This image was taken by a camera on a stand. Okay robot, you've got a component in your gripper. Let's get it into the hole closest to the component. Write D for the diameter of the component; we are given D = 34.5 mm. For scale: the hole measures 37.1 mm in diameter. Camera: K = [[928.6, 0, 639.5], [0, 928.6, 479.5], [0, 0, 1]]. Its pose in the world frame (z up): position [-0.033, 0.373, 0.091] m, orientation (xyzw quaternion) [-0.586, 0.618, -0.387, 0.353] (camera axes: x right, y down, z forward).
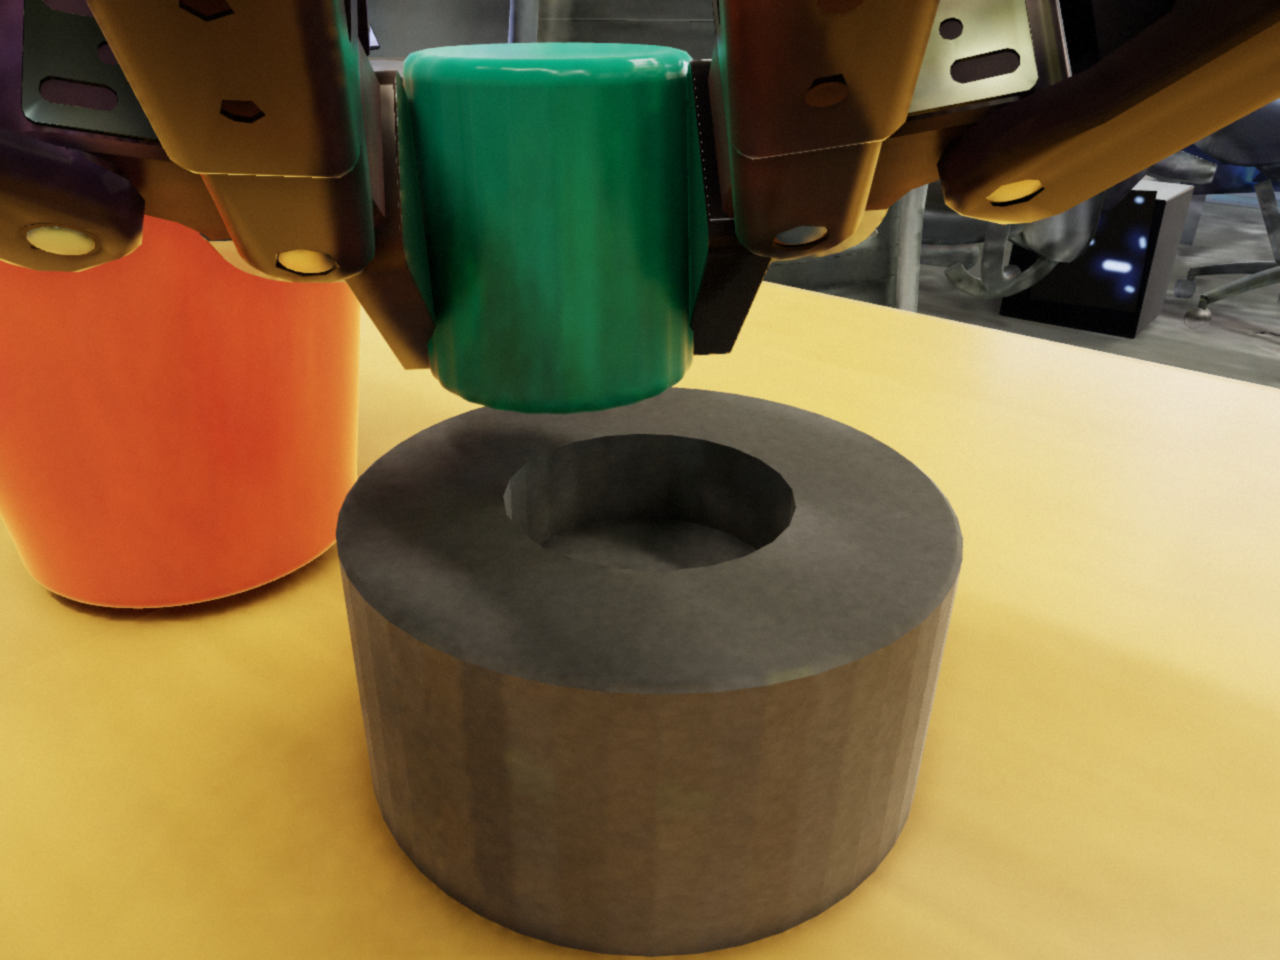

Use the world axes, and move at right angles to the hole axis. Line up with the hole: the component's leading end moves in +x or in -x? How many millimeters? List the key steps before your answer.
Move right ≈ 11.3 mm, along [-0.03, -1.00, 0.00]
Move away from the camera ≈ -11.4 mm, along [1.00, -0.03, 0.00]
x: 11.3 × -0.03 + -11.4 × 1.0 = -11.7 mm
Final answer: 11.7 mm -x

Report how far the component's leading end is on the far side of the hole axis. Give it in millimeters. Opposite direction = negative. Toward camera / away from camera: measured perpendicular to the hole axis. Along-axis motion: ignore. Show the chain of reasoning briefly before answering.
Bottom at (563, 366), hole at (649, 492)
Gap along the axis ≈ 13.0 mm
Pushed straight in, it lands at (565, 454)
Its miss has a component of 37.9 px away from the camera
Scale that way ≈ 3.31 px/mm
Offset = 37.9 / 3.31 = 11.5 mm
Final answer: 11.5

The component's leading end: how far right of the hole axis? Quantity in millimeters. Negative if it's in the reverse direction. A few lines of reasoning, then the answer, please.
Bottom at (563, 366), hole at (649, 492)
Gap along the axis ≈ 13.0 mm
Pushed straight in, it lands at (565, 454)
Its miss has a component of 84.5 px left
Scale that way ≈ 7.46 px/mm
Offset = 84.5 / 7.46 = 11.3 mm
Final answer: -11.3

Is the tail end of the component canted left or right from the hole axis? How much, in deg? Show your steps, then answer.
Bottom at (563, 366)
30 mm back along its center line: (552, 126)
If it were straight, that would be at (558, 126)
The difference has a component of 5.2 px left
At about 8.48 px/mm, that's 5.2 / 8.48 = 0.6 mm
Its tail end leans asin(0.6 / 30) = 1° that way, so its bottom points right
Final answer: 1° left

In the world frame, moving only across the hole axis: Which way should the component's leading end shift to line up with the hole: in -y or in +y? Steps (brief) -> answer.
Move right ≈ 11.3 mm, along [-0.03, -1.00, 0.00]
Move away from the camera ≈ -11.4 mm, along [1.00, -0.03, 0.00]
y: 11.3 × -1.0 + -11.4 × -0.03 = -11.0 mm
Final answer: -y

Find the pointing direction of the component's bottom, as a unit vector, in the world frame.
[0.02, -0.02, -1.00]

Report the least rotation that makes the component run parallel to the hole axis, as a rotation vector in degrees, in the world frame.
[1, 1, 0]

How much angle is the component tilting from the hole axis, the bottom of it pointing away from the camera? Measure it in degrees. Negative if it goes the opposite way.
1

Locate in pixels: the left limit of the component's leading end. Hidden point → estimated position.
(432, 367)

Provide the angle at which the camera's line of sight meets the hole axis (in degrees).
62
